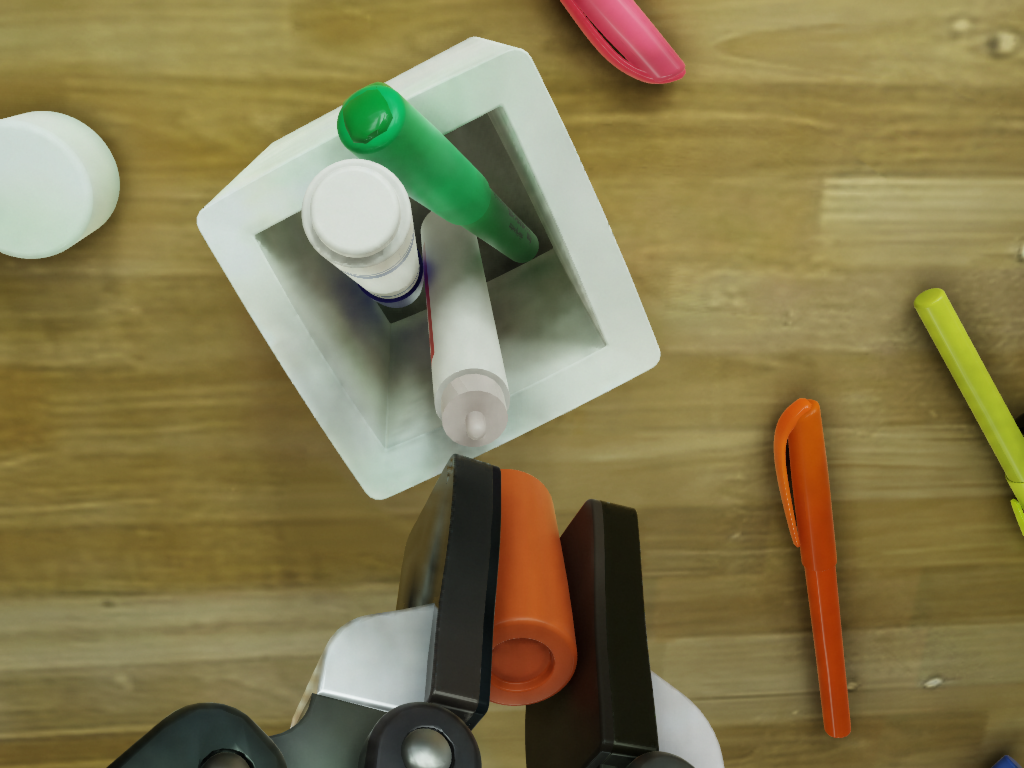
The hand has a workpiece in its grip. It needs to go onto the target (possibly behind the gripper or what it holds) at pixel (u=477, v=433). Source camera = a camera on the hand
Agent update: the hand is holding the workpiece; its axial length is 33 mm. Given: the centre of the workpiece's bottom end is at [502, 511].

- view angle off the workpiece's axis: 35.4 degrees
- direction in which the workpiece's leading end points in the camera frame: [-0.07, -0.46, 0.88]
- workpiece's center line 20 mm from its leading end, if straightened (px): [515, 583]
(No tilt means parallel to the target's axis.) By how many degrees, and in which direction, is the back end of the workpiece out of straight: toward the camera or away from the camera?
5.8°, away from the camera
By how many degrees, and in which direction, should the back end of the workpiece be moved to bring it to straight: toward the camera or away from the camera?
5.8°, toward the camera
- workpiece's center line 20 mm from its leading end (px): [511, 596]
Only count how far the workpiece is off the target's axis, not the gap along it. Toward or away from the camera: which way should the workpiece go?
Toward the camera
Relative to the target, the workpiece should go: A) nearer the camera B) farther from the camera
A
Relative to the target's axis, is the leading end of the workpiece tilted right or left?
right
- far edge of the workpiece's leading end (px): [509, 551]
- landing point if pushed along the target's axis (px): [490, 446]
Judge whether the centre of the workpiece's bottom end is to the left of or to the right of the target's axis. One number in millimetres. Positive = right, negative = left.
+2.0
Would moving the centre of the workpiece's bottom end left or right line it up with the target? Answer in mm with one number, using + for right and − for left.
-2.0
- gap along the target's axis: 23.6 mm
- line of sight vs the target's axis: 24.7 degrees
